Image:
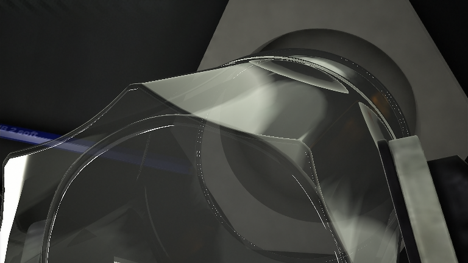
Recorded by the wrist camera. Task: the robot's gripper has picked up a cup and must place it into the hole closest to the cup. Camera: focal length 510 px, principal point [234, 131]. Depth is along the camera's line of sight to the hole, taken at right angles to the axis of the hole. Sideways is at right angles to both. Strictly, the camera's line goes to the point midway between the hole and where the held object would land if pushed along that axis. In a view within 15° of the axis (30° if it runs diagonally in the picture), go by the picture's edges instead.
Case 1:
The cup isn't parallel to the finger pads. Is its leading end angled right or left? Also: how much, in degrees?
1° right
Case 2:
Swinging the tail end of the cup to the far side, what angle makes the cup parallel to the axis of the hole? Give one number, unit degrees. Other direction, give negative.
6
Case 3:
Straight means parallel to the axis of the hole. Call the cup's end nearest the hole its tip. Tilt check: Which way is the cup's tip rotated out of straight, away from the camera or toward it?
The tip is rotated 6° away from the camera.
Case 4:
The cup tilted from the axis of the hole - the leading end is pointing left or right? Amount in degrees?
4° right
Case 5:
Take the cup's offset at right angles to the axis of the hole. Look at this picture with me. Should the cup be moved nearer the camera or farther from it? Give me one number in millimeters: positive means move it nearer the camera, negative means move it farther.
+3.9 mm
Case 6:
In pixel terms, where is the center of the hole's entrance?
[315, 129]
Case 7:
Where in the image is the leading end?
[298, 159]
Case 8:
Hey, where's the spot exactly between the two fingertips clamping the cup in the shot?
[222, 173]
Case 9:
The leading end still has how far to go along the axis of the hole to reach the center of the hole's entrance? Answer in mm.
Can't tell exactly from nearly end-on: about 26 to 48 mm. A look from the side would help.
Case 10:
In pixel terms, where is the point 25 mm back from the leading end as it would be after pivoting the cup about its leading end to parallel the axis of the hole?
[287, 182]
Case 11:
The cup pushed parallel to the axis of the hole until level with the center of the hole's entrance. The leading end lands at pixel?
[309, 137]
